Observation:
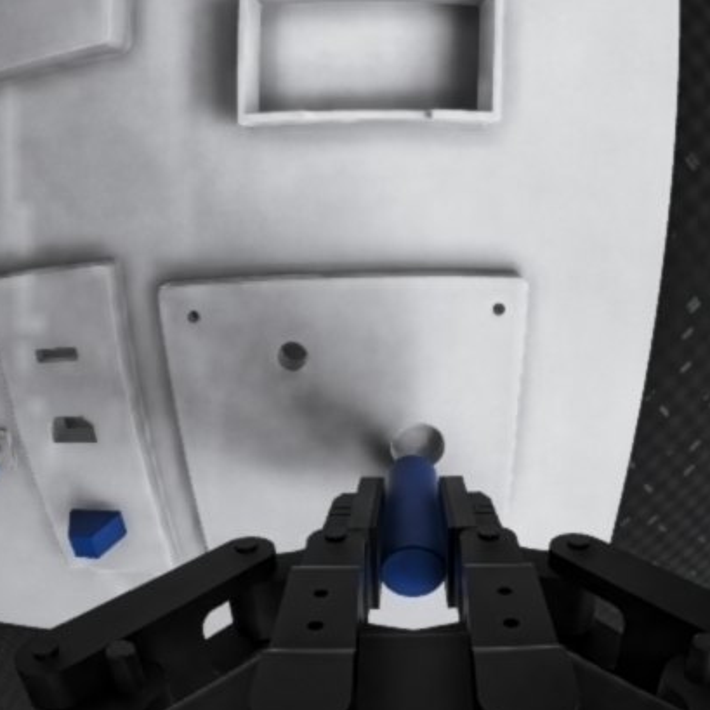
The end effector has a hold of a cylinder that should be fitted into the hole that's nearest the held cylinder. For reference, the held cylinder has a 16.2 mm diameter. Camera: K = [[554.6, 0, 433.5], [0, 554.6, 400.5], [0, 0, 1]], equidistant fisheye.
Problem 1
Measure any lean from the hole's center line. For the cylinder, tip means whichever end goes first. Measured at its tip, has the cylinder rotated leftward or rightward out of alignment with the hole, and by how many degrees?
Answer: Rightward, 3.7°
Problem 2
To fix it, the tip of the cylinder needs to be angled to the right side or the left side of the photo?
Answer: It needs to be angled to the left side.
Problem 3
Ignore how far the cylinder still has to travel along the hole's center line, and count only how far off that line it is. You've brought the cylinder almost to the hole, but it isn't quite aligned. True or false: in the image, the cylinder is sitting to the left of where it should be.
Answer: True
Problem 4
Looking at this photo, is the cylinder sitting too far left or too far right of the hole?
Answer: It's sitting too far left.
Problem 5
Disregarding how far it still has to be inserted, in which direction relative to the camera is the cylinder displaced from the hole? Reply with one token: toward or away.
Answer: away
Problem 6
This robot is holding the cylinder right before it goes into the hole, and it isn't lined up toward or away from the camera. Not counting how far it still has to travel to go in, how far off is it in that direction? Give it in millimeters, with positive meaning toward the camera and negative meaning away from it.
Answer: -6.7 mm
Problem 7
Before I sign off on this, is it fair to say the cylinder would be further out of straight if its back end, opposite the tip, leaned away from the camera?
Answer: No
